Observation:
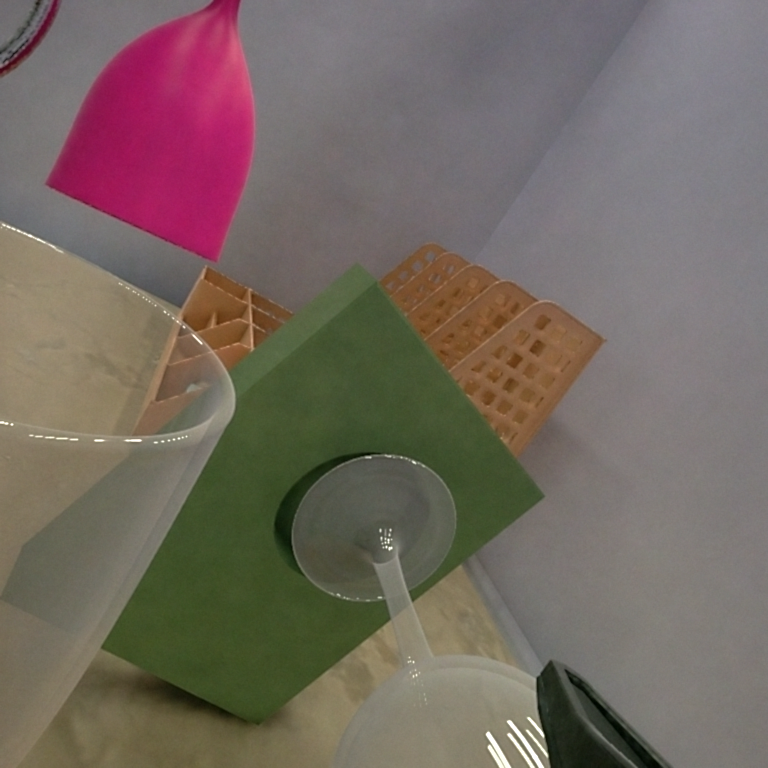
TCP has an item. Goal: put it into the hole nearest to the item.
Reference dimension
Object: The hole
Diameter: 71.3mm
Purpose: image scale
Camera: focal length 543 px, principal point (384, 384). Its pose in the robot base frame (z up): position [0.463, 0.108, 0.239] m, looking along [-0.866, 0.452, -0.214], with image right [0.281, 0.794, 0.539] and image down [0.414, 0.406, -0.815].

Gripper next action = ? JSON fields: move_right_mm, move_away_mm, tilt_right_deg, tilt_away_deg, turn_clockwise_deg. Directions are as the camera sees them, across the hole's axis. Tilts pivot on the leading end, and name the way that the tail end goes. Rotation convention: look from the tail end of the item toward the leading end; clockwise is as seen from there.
{"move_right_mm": -7.1, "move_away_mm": 3.6, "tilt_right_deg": 3, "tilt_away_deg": 8, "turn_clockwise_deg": 0}
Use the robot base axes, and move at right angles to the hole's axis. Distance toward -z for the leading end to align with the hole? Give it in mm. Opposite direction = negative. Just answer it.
8
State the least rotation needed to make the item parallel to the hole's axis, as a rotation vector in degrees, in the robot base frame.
[0, 3, 8]
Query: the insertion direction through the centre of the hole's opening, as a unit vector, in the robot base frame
[-1.00, 0.00, 0.00]
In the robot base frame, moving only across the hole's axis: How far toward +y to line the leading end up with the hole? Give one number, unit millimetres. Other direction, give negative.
-2
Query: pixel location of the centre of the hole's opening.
(354, 521)
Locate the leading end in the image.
(375, 528)
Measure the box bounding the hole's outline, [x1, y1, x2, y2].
[273, 452, 429, 582]
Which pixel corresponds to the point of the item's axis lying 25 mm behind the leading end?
(387, 565)
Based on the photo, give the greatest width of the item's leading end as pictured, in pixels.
166
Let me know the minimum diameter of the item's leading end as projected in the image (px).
139
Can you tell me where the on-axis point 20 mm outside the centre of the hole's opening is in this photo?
(366, 551)
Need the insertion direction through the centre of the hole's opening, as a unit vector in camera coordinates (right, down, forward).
[-0.28, -0.41, 0.87]
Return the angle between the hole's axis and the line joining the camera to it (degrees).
41
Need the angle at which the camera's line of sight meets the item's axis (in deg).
35
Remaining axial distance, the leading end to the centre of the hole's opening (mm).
14 mm
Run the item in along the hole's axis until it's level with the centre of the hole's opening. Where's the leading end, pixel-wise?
(367, 509)
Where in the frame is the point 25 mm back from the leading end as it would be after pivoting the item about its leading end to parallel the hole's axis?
(393, 571)
